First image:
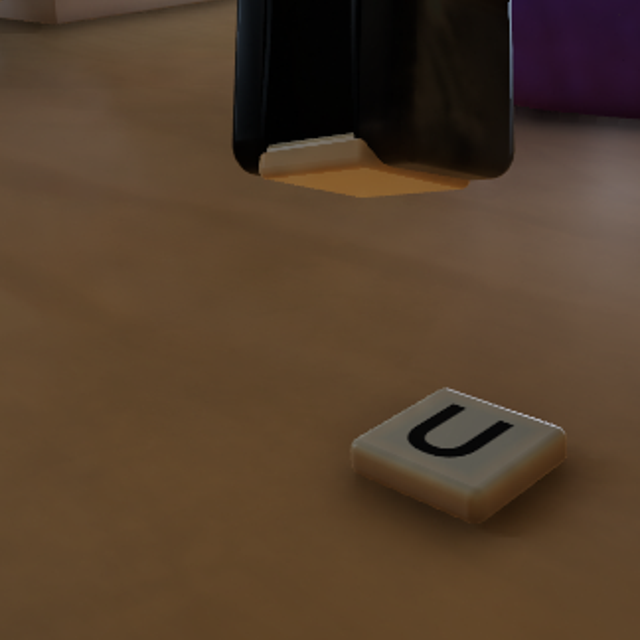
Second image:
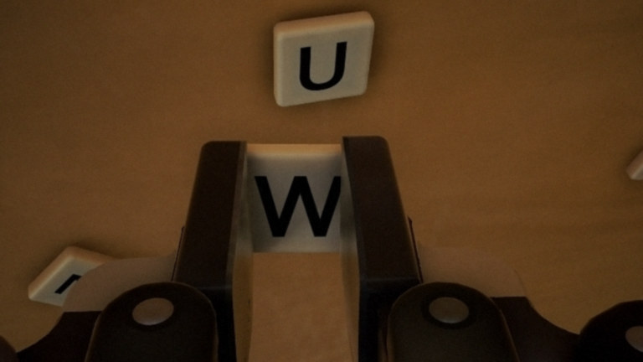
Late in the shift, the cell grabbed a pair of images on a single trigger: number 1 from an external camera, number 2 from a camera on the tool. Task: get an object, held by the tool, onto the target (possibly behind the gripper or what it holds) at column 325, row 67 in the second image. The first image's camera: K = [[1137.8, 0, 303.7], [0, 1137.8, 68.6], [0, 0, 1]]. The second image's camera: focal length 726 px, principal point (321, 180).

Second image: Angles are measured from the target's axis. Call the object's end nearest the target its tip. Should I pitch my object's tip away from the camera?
No.
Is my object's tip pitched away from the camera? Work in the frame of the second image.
Yes.
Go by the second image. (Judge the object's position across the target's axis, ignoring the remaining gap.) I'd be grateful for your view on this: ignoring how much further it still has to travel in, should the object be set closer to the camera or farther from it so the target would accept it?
farther
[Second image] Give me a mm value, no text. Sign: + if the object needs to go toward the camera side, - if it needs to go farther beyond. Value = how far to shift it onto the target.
-2.9
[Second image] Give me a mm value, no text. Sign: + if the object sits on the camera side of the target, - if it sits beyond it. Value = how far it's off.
2.9
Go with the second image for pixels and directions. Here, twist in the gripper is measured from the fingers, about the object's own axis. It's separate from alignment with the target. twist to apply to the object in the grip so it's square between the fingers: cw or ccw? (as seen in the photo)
ccw
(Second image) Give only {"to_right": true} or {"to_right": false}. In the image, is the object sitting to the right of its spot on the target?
{"to_right": false}
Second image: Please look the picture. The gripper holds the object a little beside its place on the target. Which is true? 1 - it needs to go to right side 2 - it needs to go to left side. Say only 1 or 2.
1
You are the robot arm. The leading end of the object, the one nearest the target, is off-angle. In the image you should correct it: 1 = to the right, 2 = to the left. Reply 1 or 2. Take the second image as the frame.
2
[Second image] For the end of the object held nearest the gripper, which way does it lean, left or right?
left
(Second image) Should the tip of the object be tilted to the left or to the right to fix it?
The tip should be tilted to the left.
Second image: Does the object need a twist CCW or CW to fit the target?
It needs a 2° twist CCW.
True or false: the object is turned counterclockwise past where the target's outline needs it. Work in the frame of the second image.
False
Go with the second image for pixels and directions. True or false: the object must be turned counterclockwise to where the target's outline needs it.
True
